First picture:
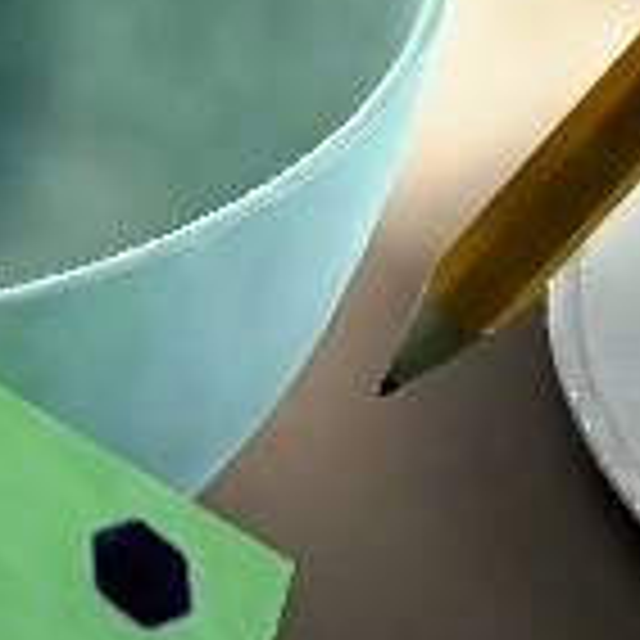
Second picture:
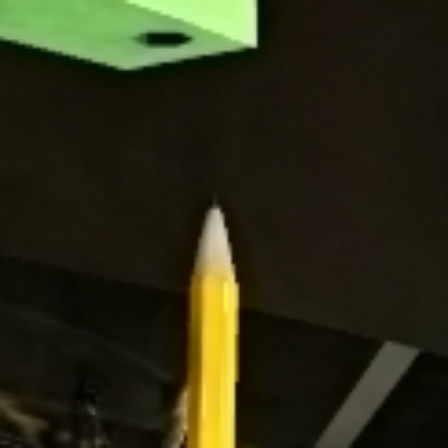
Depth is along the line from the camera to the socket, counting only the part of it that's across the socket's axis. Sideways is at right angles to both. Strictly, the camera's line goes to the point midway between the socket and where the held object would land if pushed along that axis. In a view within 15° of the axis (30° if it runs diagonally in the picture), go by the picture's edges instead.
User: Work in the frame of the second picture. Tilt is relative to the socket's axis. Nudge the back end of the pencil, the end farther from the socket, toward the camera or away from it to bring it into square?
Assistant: Away from it

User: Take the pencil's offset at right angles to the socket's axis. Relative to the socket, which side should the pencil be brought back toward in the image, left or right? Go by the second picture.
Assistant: Left

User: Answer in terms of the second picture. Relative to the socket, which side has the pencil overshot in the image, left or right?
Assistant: Right
